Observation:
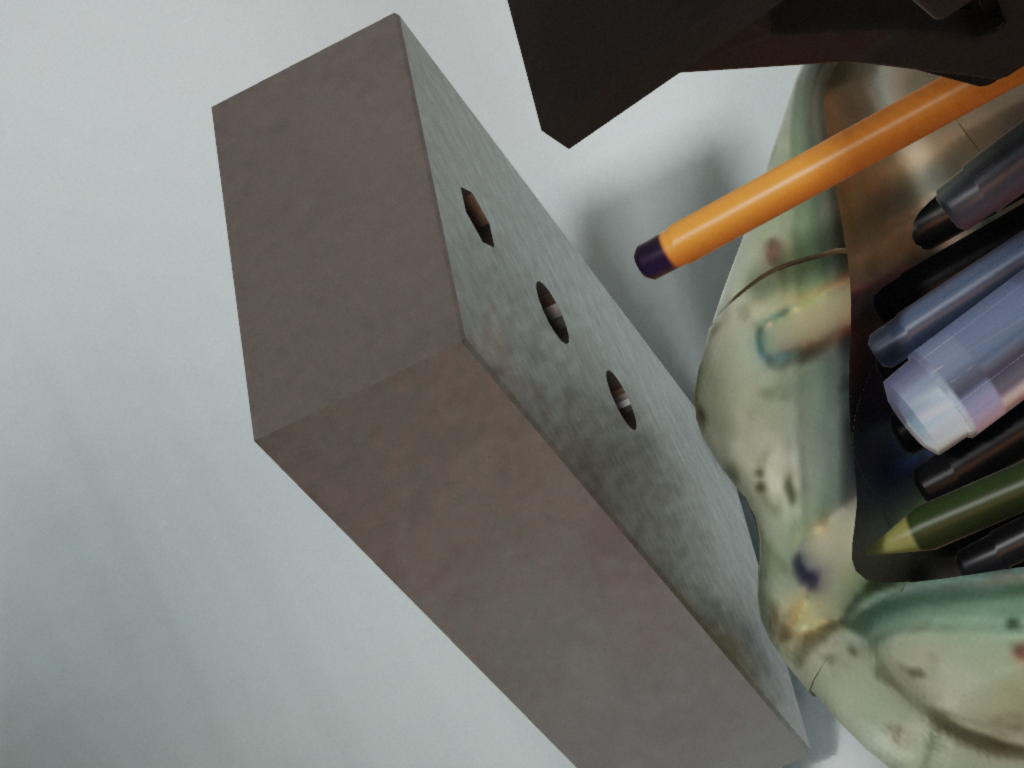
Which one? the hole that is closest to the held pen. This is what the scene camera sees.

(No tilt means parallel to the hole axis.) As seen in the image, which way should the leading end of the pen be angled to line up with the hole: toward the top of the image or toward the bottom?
top
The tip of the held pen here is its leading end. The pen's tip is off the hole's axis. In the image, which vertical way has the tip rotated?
Down
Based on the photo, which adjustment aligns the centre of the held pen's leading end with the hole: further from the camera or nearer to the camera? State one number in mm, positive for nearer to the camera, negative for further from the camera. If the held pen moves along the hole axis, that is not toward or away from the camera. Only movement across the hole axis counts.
-0.4
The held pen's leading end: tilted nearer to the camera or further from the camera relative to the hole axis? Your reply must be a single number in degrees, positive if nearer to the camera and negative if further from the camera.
-5
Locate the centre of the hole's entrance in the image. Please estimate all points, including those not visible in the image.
[552, 312]
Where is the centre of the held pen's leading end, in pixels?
[640, 265]
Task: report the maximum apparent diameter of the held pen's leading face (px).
38
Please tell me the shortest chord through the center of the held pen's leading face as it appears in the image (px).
10
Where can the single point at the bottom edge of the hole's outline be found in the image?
[567, 344]
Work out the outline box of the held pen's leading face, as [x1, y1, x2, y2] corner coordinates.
[630, 249, 651, 282]
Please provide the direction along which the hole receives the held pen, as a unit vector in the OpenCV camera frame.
[-0.88, 0.41, 0.24]
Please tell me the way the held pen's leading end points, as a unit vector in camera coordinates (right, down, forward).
[-0.83, 0.45, 0.33]
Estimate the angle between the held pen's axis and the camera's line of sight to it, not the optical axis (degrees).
74
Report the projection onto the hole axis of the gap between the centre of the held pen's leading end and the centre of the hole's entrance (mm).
17.6
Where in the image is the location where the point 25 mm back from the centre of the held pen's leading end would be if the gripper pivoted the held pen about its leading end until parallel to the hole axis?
[772, 203]
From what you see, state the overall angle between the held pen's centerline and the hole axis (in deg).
6
